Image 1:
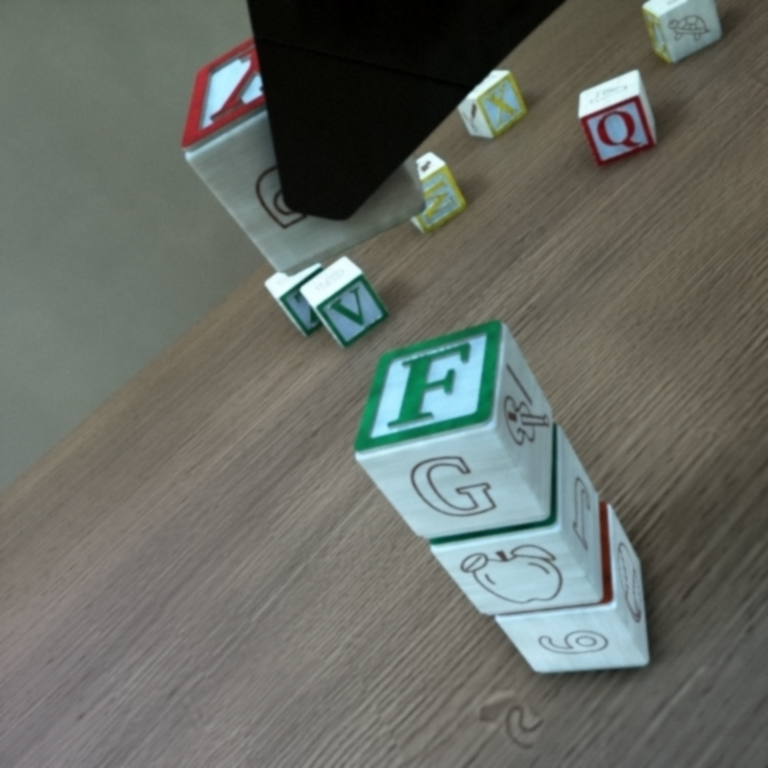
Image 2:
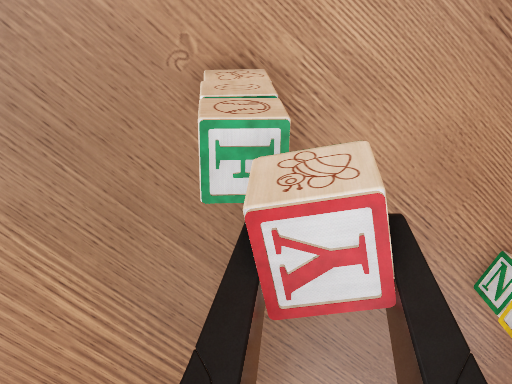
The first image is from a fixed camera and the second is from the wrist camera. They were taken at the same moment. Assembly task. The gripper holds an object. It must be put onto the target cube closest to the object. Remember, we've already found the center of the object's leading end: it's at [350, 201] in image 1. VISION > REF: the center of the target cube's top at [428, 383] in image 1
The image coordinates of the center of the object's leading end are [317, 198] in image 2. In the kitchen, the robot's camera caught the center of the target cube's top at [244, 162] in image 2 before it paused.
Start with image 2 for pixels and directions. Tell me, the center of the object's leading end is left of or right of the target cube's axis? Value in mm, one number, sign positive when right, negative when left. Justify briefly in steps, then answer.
Leading end at [317, 198], target cube at [244, 162]
Gap along the axis ≈ 34.1 mm
Pushed straight on, it lands at [297, 155]
Its miss has a component of 51.9 px right
Scale that way ≈ 3.08 px/mm
Offset = 51.9 / 3.08 = 16.9 mm
Answer: 16.9

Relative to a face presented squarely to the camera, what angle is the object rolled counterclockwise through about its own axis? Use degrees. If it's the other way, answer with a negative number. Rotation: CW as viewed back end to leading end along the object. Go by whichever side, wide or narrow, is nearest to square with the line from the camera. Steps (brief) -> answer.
Across its leading end, its midline runs from [264, 206] to [373, 190]
Square to the camera, that would run from [263, 202] to [373, 194]
So it's rolled about 5° counterclockwise
Answer: 5

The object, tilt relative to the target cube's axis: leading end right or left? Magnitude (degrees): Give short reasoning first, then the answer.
Leading end at [317, 198]
20 mm back along its center line: [320, 237]
If it were straight, that would be at [335, 234]
The difference has a component of 14.7 px left
At about 4.36 px/mm, that's 14.7 / 4.36 = 3.4 mm
Its back end leans asin(3.4 / 20) = 10° that way, so its leading end points right
Answer: 10 degrees right

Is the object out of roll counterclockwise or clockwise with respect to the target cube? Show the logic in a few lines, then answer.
Across its leading end, its midline runs from [264, 206] to [373, 190]
Matched to the target cube, that would run from [263, 195] to [373, 201]
So it's rolled about 12° counterclockwise
Answer: Counterclockwise
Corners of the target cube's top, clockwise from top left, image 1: [380, 354], [501, 317], [489, 420], [351, 452]
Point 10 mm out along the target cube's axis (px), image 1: [404, 347]
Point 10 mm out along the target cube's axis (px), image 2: [247, 174]
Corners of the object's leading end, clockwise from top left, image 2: [253, 157], [367, 138], [378, 237], [274, 251]
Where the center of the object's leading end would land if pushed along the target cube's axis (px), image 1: [430, 331]

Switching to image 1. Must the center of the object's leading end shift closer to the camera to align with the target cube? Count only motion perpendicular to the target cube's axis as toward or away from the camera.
Yes

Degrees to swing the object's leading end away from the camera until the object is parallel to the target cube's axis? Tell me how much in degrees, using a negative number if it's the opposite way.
-10

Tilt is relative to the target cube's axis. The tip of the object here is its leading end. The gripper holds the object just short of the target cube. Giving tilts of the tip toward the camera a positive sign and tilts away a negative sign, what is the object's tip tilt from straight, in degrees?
-10°
